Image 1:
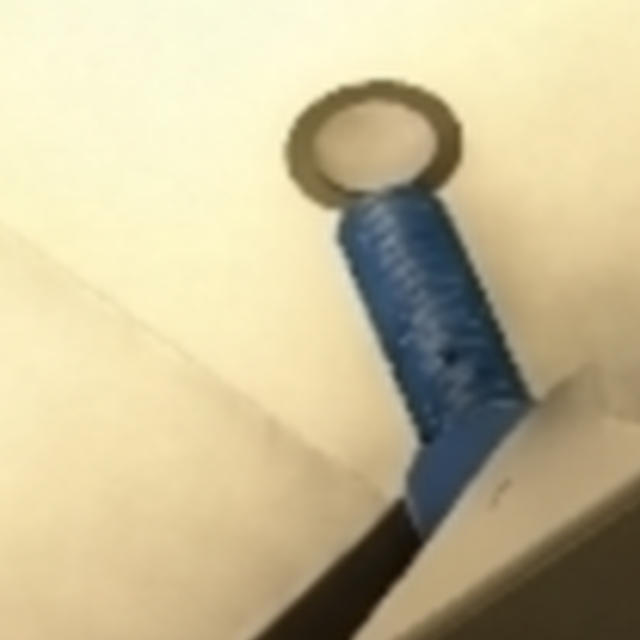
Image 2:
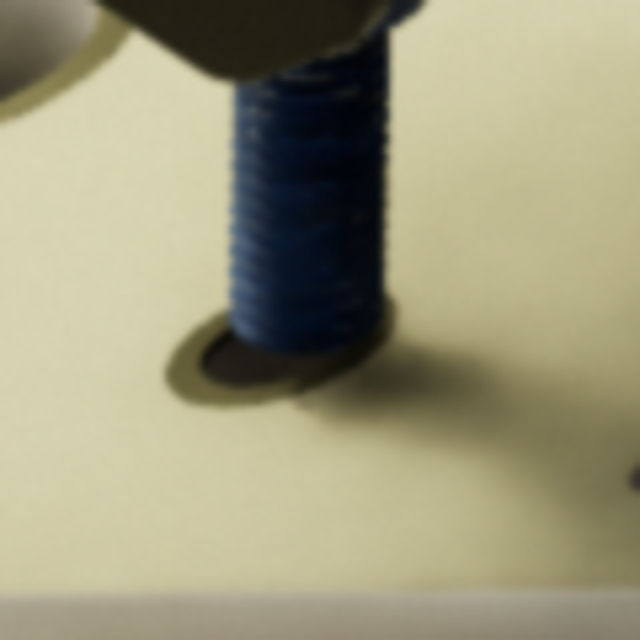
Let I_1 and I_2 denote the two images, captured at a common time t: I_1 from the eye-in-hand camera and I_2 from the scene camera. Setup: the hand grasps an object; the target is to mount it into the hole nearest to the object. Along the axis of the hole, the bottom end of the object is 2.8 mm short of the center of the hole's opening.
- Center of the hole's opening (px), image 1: (374, 150)
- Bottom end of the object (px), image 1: (389, 218)
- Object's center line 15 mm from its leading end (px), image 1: (463, 390)
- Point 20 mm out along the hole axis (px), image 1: (402, 351)
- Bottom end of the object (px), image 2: (307, 316)
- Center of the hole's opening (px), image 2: (280, 342)
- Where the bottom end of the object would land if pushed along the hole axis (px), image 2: (322, 362)
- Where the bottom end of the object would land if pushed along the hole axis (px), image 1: (385, 192)

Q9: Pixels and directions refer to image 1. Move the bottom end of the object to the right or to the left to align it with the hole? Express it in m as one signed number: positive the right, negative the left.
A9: 0.000

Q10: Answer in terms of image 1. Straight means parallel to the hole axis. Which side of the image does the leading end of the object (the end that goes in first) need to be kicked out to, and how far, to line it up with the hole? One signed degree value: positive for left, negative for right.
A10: -12.7°

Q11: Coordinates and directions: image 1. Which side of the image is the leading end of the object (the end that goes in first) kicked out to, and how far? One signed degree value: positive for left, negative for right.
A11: 12.7°

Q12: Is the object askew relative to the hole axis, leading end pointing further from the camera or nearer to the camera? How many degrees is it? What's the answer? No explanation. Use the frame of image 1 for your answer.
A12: 13.2° nearer

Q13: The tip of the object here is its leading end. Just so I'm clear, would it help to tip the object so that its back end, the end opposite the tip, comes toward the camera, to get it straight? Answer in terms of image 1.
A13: Yes

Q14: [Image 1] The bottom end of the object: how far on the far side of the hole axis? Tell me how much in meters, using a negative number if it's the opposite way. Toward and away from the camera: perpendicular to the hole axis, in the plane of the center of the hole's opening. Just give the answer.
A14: 0.004

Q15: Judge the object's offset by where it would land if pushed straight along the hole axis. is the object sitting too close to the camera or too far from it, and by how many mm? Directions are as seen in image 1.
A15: too far from the camera, 4 mm

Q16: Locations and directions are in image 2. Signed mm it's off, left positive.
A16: -2 mm

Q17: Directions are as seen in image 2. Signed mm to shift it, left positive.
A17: 2 mm
